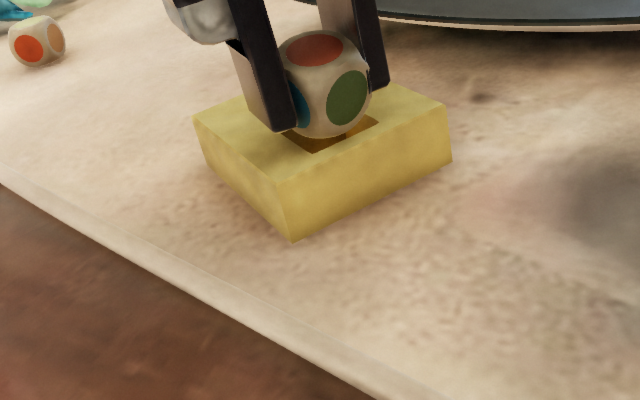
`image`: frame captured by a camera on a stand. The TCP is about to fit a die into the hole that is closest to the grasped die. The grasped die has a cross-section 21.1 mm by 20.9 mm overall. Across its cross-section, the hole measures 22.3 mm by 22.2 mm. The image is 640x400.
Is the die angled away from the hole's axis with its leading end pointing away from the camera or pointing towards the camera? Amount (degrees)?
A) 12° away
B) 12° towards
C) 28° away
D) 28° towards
A
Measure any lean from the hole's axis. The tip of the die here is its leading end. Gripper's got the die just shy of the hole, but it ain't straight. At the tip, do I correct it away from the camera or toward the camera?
Toward
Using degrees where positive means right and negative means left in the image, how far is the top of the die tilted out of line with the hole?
4°
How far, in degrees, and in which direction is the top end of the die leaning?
4° to the right
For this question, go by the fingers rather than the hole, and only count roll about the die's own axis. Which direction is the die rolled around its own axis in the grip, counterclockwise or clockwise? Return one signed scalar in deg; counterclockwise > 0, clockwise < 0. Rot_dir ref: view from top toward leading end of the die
15
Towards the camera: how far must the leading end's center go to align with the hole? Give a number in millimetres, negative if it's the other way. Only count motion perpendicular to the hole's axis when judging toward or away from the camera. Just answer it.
0.0
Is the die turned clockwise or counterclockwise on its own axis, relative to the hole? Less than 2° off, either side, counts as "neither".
counterclockwise
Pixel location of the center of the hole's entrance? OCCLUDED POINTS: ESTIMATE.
(326, 126)
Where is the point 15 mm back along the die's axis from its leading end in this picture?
(318, 70)
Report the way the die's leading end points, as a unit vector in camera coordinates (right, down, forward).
[0.12, 0.71, 0.69]
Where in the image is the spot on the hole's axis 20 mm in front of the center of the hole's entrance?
(311, 59)
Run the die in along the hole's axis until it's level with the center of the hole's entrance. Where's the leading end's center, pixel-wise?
(327, 125)
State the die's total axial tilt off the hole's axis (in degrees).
12
